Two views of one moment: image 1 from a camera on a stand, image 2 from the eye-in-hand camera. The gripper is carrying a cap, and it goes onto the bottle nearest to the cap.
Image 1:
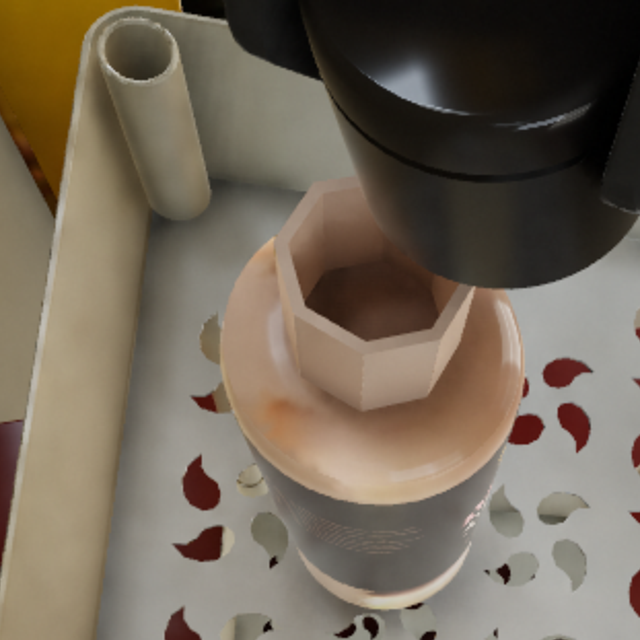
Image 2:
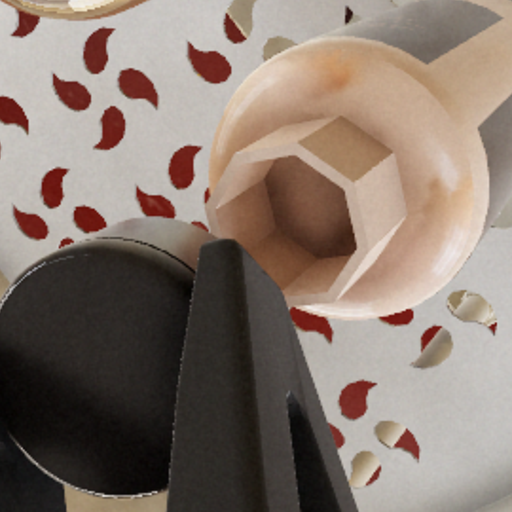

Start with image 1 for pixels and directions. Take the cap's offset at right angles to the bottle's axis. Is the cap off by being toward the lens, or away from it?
Away from the lens, 1.4 mm.
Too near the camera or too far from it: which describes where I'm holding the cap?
Too far from it.
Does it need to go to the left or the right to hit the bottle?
left
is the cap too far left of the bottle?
no
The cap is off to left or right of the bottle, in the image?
Right
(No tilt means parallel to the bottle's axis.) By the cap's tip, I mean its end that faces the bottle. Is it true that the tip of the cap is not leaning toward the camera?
Yes
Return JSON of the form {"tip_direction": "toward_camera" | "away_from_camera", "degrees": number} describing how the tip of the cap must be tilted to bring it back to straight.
{"tip_direction": "toward_camera", "degrees": 2}
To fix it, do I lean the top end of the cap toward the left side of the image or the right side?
Right side
